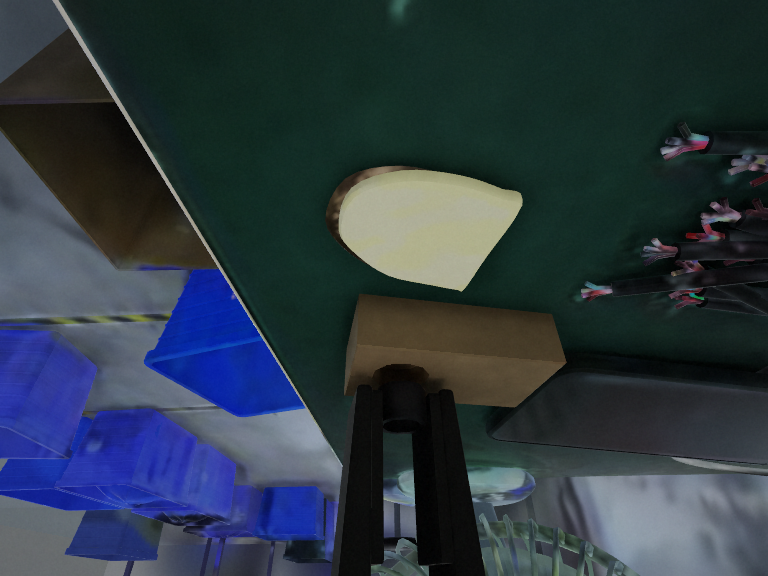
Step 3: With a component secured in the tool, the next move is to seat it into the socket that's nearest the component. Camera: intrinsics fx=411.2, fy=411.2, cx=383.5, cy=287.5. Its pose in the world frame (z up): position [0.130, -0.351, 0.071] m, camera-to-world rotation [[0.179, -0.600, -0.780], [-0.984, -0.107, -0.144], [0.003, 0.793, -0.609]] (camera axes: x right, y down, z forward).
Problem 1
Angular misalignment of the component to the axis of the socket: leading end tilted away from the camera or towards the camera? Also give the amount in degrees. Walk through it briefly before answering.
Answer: If it were straight, the component would be seen about 67° from end-on
It's seen about 66° from end-on
Its back end leans 67 - 66 = 1° towards the camera, so its leading end points away from the camera
=> 1 degree away
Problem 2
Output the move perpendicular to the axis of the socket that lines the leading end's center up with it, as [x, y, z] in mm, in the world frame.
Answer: [3.9, 0.7, 0.0]
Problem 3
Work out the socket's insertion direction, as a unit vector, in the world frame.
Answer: [0.00, 0.00, -1.00]
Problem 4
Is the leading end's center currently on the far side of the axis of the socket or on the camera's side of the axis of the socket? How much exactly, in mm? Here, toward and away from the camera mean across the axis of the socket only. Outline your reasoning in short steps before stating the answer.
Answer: Leading end at [400, 390], socket at [400, 376]
Gap along the axis ≈ 2.7 mm
Pushed straight in, it lands at [400, 382]
Its miss has a component of 5.6 px away from the camera
Scale that way ≈ 1.43 px/mm
Offset = 5.6 / 1.43 = 3.9 mm
=> 3.9 mm to the far side
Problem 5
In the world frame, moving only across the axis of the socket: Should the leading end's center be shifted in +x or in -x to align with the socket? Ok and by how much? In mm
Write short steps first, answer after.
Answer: Move right ≈ 0.2 mm, along [0.22, -0.97, 0.00]
Move away from the camera ≈ -3.9 mm, along [-0.97, -0.22, 0.00]
x: 0.2 × 0.22 + -3.9 × -0.97 = 3.8 mm
=> 3.8 mm +x
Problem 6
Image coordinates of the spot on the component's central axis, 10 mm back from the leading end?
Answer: [401, 423]
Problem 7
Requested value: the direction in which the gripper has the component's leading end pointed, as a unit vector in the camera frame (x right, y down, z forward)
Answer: [-0.02, -0.79, 0.61]
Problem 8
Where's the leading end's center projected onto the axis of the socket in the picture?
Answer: [400, 385]
